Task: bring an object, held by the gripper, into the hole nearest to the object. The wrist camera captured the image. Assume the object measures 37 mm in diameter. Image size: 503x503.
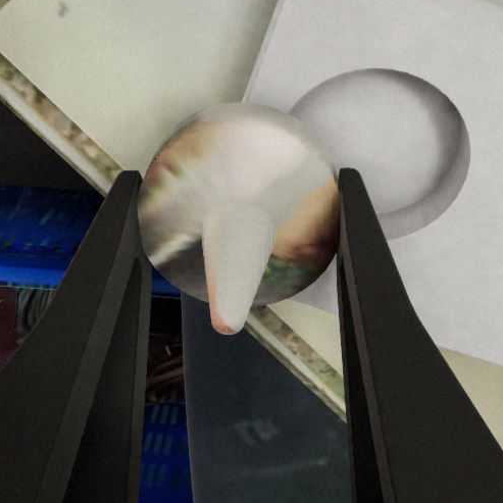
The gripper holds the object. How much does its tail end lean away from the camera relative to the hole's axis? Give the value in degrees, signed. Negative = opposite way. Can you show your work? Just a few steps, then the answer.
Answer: Leading end at (244, 191)
30 mm back along its center line: (233, 278)
If it were straight, that would be at (223, 288)
The difference has a component of 9.8 px towards the camera
At about 4.99 px/mm, that's 9.8 / 4.99 = 2.0 mm
Its tail end leans asin(2.0 / 30) = 4° that way, so its leading end points away from the camera
Final answer: -4

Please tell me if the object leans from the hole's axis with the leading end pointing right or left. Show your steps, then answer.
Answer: Leading end at (244, 191)
30 mm back along its center line: (233, 278)
If it were straight, that would be at (223, 288)
The difference has a component of 10.1 px right
At about 6.36 px/mm, that's 10.1 / 6.36 = 1.6 mm
Its tail end leans asin(1.6 / 30) = 3° that way, so its leading end points left
Final answer: left

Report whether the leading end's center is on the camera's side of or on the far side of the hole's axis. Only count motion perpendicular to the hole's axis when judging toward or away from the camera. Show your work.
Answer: Leading end at (244, 191), hole at (371, 161)
Gap along the axis ≈ 3.9 mm
Pushed straight in, it lands at (246, 181)
Its miss has a component of 27.3 px away from the camera
Scale that way ≈ 4.41 px/mm
Offset = 27.3 / 4.41 = 6.2 mm
Final answer: far side
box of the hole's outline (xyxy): [274, 68, 470, 241]
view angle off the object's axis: 27°
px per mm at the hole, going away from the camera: 4.5
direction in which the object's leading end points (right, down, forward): [-0.03, -0.47, 0.88]
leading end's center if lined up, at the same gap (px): (372, 171)
